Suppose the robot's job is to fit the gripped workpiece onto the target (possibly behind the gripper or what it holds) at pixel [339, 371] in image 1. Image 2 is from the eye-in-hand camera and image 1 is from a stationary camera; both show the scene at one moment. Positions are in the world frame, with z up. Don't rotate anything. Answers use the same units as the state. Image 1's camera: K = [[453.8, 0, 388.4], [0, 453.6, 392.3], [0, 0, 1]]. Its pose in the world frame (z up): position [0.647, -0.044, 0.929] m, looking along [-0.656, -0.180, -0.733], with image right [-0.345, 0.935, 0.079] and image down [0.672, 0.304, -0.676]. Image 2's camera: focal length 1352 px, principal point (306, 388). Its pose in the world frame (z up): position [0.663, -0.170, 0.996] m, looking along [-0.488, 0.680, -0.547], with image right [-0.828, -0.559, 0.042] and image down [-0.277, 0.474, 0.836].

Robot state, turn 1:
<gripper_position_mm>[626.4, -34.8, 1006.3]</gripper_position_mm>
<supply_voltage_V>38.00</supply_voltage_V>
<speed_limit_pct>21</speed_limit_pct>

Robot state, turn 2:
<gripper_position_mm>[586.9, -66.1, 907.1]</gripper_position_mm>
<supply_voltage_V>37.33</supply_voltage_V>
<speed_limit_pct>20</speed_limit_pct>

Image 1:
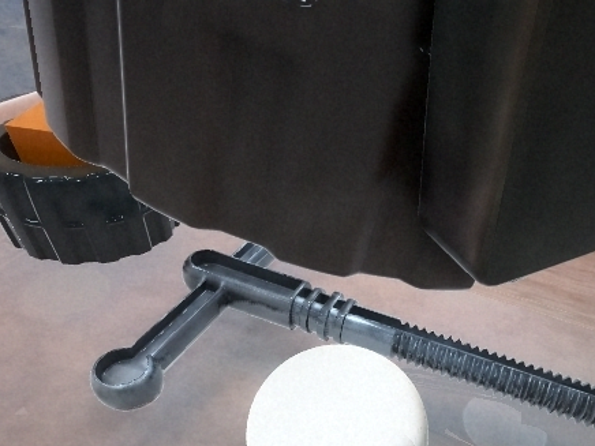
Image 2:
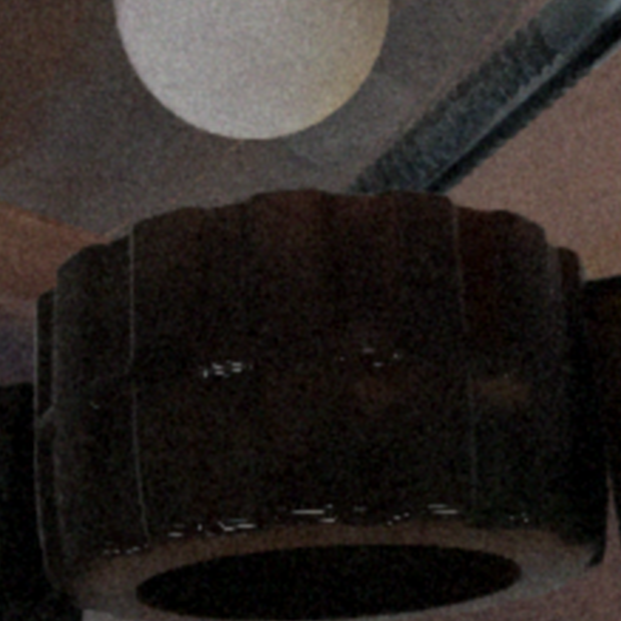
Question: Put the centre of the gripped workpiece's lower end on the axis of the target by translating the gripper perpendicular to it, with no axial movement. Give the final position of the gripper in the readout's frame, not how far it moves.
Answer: [591.5, -62.9, 907.1]

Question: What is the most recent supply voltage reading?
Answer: 37.33 V
